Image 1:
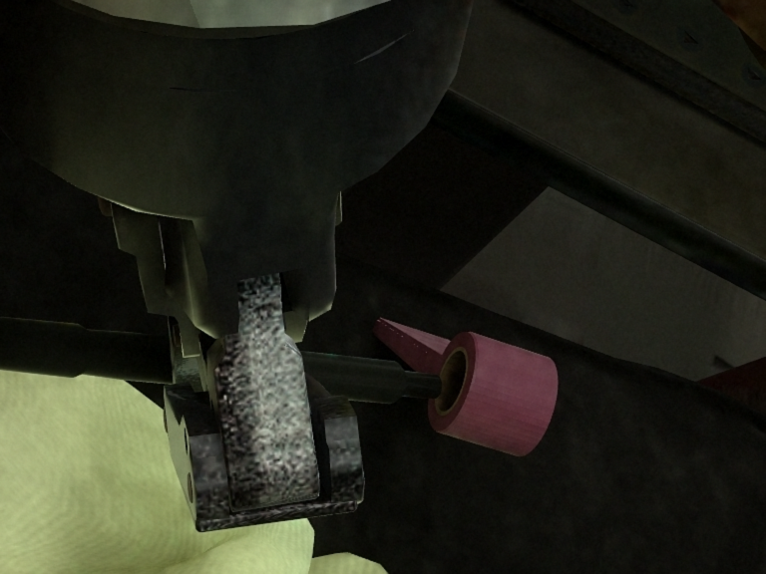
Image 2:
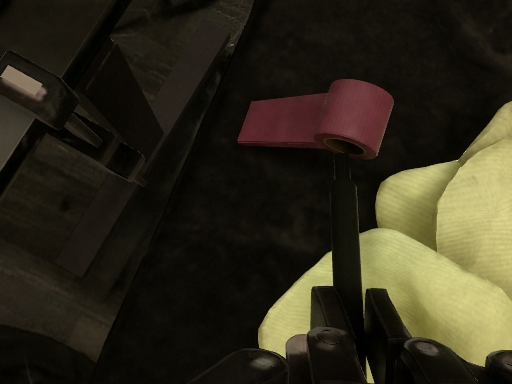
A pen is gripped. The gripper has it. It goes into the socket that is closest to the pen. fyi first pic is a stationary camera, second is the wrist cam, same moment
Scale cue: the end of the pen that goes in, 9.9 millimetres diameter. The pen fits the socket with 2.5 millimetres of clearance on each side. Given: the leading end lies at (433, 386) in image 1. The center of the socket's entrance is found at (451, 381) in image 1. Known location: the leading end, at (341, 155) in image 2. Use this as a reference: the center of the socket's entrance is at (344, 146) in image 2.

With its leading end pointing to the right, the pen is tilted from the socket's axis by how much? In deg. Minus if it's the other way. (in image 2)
-19

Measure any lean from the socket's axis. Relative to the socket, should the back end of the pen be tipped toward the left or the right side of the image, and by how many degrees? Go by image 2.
Toward the left side, 19 degrees

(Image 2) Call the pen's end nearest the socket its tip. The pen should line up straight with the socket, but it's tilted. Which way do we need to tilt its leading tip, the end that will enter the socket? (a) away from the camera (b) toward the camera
b

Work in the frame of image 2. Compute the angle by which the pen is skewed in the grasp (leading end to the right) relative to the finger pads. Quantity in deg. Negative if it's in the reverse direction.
1

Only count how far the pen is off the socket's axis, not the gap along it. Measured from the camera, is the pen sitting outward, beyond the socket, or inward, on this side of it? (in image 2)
Outward

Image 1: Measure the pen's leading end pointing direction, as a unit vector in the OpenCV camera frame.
[0.78, 0.11, 0.61]

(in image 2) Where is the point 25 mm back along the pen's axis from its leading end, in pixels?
(344, 218)

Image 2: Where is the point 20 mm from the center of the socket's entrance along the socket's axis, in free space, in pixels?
(328, 196)

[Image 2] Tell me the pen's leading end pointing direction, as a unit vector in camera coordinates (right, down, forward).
[0.02, -0.94, 0.34]

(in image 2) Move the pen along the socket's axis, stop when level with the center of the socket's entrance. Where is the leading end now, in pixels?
(343, 149)

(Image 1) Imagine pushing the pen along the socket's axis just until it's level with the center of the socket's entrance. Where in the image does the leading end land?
(443, 389)

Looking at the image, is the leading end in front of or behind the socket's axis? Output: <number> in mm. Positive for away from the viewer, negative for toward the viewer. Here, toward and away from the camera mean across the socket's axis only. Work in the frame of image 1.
3.2

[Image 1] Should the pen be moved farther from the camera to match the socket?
No
